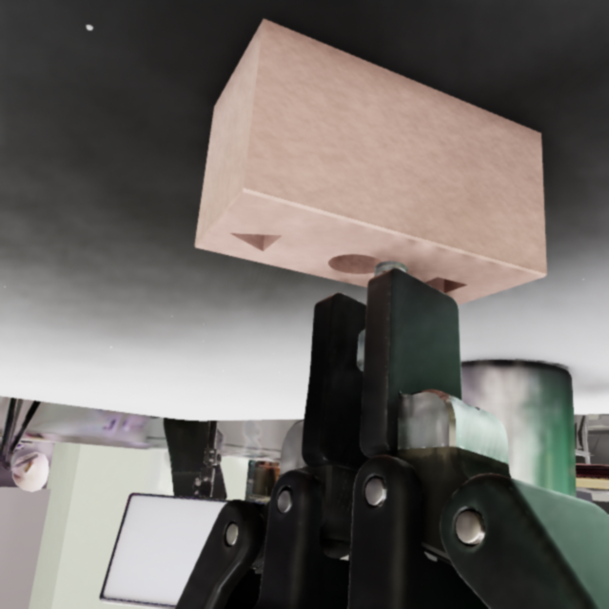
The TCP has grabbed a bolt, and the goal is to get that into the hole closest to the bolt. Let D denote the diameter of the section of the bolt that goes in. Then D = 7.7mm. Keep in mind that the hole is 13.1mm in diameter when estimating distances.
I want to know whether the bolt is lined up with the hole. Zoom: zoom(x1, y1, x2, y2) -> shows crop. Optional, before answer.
zoom(270, 100, 510, 340)
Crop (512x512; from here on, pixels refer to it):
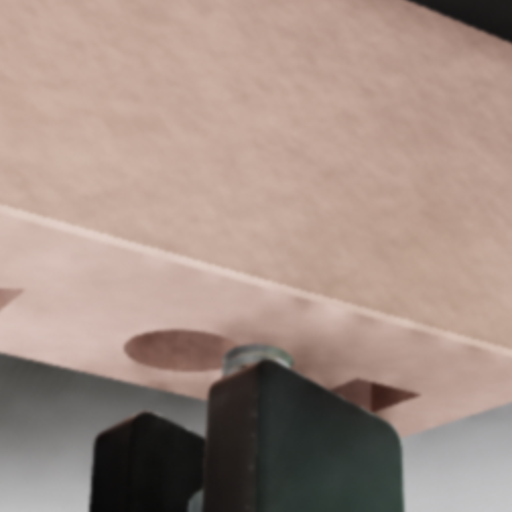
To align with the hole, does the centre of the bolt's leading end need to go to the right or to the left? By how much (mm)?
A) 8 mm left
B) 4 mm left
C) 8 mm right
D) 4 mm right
A
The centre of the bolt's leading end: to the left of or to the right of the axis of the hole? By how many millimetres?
Right, 8 mm
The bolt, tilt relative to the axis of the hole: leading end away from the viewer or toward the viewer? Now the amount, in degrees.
Away, 10°
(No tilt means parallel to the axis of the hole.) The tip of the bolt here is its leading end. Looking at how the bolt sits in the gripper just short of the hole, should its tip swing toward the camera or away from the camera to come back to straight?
Its tip should swing 10° toward the camera.
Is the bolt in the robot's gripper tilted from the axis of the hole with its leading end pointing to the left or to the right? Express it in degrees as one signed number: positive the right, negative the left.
+1
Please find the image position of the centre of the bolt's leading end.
(257, 362)
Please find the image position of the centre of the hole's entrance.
(183, 351)
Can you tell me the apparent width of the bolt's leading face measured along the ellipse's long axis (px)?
72 px
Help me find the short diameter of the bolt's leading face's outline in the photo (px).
35 px
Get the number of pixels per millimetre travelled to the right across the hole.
9.2
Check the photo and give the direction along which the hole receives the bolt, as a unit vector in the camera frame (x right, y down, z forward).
[0.08, -0.96, 0.28]
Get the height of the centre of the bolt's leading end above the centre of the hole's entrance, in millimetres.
1 mm
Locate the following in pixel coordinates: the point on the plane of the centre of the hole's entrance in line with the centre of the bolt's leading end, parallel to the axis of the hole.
(258, 356)
